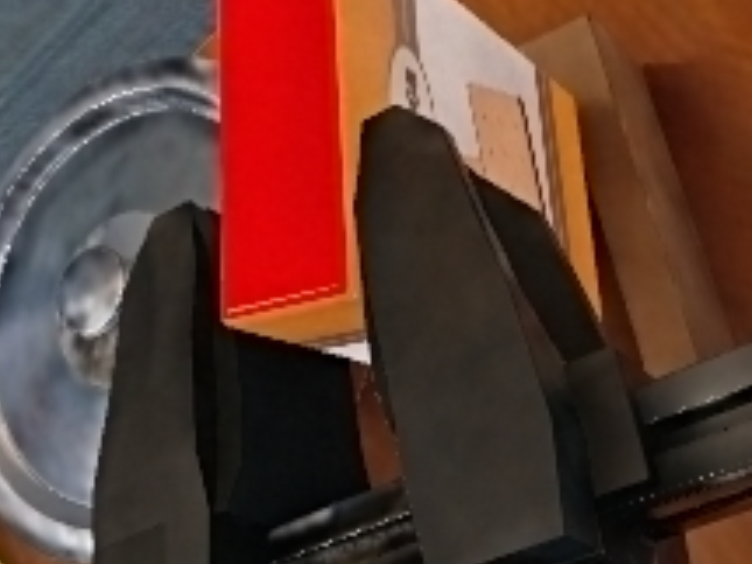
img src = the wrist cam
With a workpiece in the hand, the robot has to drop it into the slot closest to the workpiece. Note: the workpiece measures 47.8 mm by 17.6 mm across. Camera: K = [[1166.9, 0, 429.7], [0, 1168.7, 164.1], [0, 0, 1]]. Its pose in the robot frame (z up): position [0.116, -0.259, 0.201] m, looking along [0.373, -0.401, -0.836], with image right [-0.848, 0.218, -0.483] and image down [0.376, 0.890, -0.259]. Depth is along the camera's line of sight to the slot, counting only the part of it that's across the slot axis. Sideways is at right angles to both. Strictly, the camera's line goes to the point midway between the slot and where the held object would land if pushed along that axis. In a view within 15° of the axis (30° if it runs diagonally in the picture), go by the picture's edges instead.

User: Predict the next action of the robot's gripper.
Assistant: Roll the workpiece 9° counterclockwise, as seen from its tail end. Move the workpiece 0.21 cm away from the camera. Then slide it straight in.
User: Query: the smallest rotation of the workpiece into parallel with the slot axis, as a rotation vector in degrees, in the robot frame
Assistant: [-1, 0, 0]
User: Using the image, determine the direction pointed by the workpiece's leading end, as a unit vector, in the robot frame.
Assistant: [0.00, 0.02, -1.00]
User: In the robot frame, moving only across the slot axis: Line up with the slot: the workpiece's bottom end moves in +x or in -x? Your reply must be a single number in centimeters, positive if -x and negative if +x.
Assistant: -0.13
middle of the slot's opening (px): (541, 241)
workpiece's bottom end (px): (544, 245)
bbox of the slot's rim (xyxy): [451, 81, 646, 413]
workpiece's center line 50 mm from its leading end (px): (384, 160)
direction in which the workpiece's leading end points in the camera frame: [0.49, 0.27, 0.83]
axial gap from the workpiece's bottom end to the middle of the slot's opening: 0.28 cm
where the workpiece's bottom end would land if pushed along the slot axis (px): (551, 248)
